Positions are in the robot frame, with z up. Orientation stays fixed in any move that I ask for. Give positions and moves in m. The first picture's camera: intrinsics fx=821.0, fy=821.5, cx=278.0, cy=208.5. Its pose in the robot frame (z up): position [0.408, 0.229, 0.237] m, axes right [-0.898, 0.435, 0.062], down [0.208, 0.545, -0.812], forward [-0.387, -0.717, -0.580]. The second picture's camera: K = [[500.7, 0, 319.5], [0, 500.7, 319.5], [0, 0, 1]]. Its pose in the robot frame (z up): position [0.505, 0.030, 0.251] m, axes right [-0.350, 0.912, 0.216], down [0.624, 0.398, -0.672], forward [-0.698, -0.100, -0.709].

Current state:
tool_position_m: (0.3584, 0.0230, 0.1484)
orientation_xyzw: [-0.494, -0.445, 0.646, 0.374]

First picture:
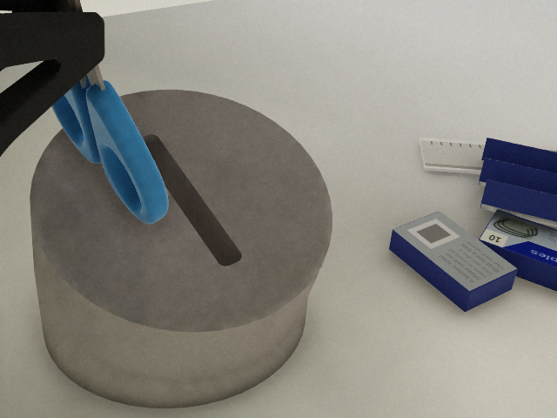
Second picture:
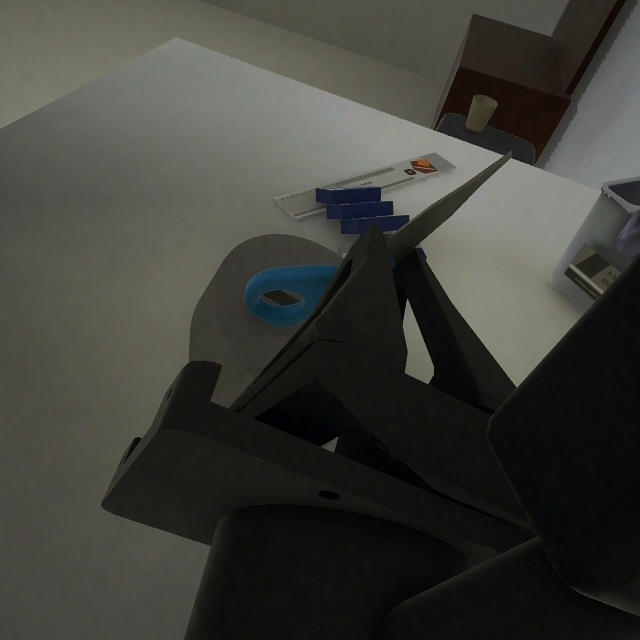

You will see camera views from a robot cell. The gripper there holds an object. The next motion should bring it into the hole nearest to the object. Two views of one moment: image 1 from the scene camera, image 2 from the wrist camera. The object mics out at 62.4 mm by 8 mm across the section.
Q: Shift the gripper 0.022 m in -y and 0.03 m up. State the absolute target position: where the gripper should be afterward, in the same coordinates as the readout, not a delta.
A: (0.3584, 0.0010, 0.1784)
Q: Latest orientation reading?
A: [-0.494, -0.445, 0.646, 0.374]
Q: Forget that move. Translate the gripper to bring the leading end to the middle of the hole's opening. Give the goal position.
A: (0.3327, 0.0257, 0.1350)
